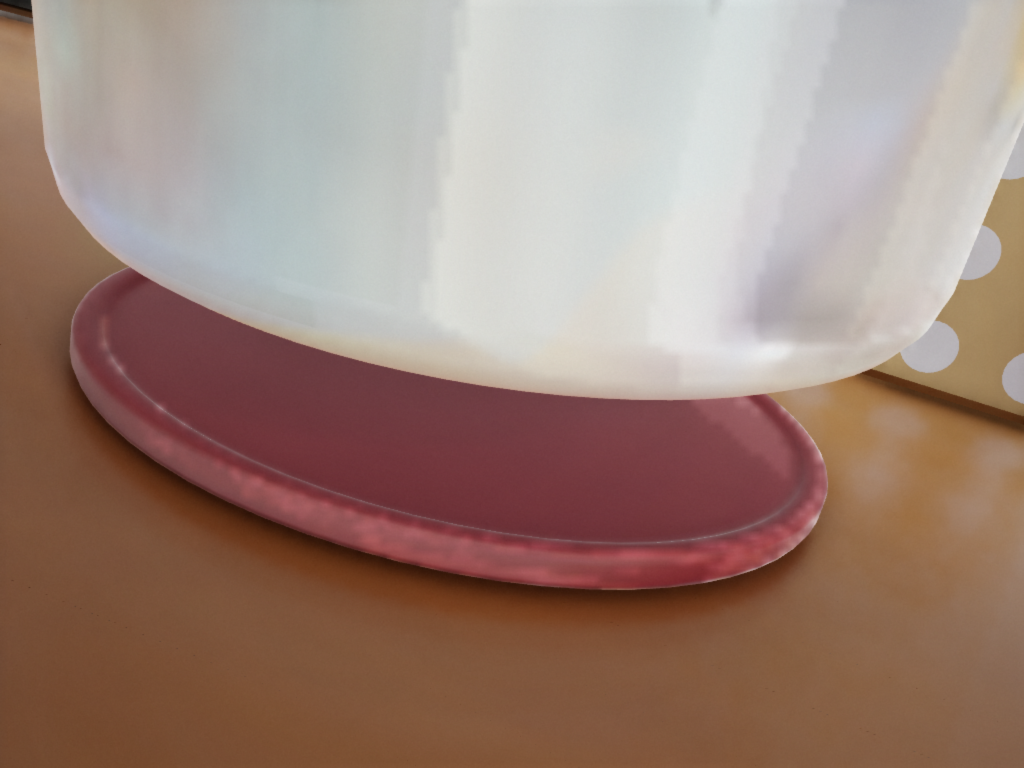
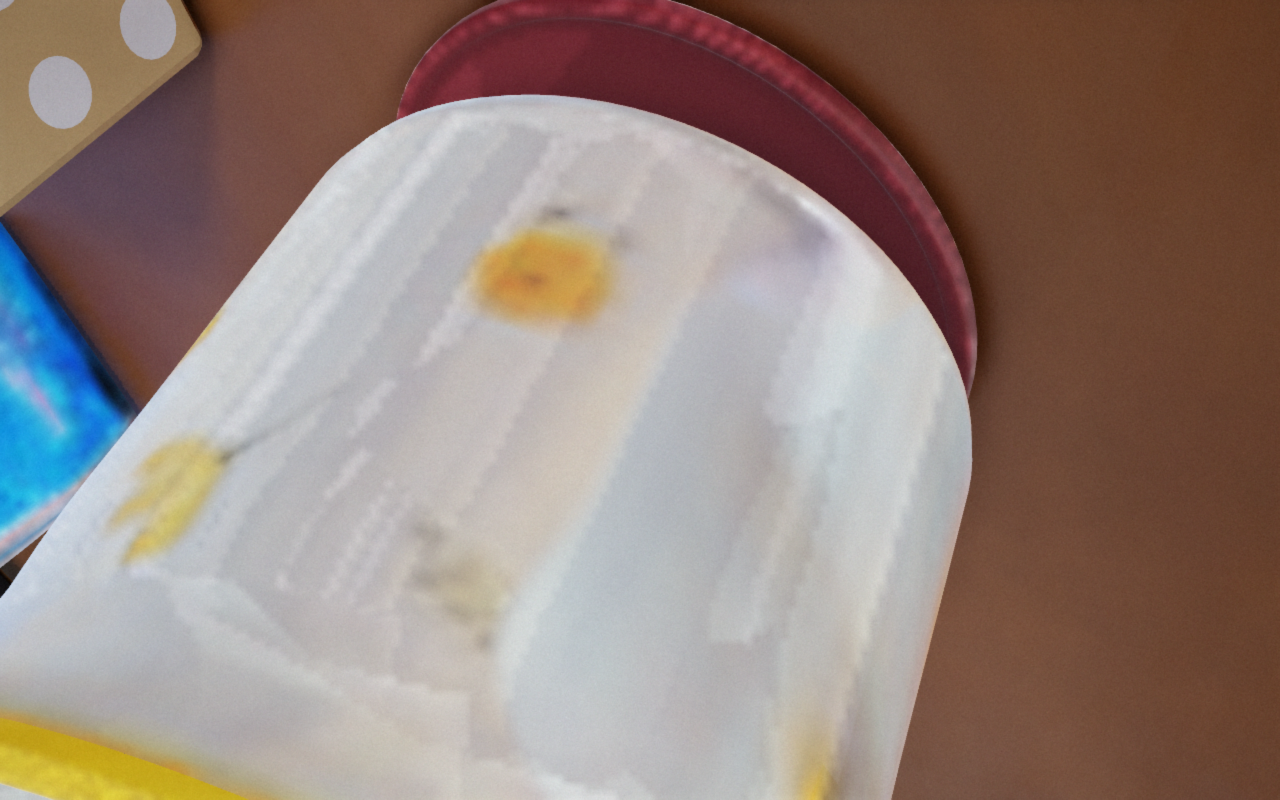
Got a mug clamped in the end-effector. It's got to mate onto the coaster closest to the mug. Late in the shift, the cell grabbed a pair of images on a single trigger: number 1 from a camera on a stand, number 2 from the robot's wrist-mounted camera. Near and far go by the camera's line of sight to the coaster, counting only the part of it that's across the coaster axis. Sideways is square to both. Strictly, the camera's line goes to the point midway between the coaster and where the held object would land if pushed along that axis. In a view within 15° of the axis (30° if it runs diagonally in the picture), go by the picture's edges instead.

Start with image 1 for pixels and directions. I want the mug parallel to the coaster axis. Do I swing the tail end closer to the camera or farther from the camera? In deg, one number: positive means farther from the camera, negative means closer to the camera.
7
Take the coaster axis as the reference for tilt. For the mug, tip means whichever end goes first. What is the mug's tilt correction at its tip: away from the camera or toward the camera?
The tip needs 7° toward the camera.
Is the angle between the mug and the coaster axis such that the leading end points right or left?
Right
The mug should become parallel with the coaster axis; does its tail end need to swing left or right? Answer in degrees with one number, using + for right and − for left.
5
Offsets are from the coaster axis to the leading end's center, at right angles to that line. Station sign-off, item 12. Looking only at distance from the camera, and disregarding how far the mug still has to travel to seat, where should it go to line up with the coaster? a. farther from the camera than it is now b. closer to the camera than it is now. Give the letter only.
a
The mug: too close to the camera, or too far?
Too close
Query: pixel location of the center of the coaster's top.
(471, 353)
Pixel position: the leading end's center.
(507, 221)
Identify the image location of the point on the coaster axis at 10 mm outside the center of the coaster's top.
(489, 277)
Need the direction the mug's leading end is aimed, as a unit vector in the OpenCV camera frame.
[-0.15, 0.88, 0.45]
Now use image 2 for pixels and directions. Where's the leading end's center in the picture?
(630, 368)
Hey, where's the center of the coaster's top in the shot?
(659, 288)
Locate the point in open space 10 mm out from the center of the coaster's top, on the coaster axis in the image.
(625, 335)
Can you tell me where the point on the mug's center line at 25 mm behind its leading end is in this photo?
(558, 517)
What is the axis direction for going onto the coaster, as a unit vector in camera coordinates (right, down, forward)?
[0.47, -0.68, 0.57]
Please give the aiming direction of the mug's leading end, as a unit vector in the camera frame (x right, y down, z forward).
[0.34, -0.72, 0.61]
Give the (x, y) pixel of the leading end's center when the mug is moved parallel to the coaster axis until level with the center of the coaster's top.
(693, 279)
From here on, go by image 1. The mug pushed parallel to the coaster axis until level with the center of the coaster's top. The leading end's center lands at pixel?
(471, 372)
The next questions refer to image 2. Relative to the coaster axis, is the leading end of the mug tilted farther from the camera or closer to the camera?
Farther
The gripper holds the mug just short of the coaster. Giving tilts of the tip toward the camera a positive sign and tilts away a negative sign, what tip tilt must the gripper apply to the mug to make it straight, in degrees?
+4°
